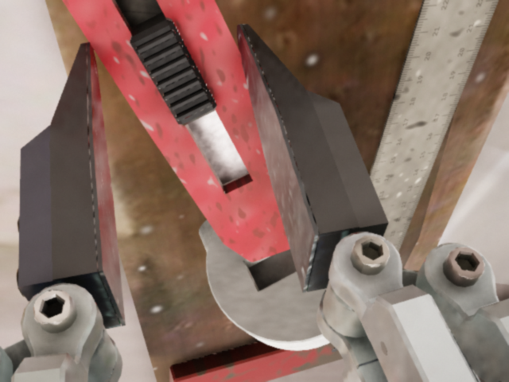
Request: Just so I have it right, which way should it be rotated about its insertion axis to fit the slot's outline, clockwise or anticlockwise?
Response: Anticlockwise
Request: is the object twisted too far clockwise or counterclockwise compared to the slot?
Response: clockwise
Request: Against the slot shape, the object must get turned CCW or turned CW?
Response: CCW
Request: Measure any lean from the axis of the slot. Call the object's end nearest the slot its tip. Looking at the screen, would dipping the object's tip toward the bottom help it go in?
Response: No
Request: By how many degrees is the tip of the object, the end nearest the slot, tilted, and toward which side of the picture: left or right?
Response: 14° to the right
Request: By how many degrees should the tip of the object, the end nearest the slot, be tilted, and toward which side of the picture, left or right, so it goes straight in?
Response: 14° to the left
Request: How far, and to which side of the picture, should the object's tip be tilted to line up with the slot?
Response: 14° to the left
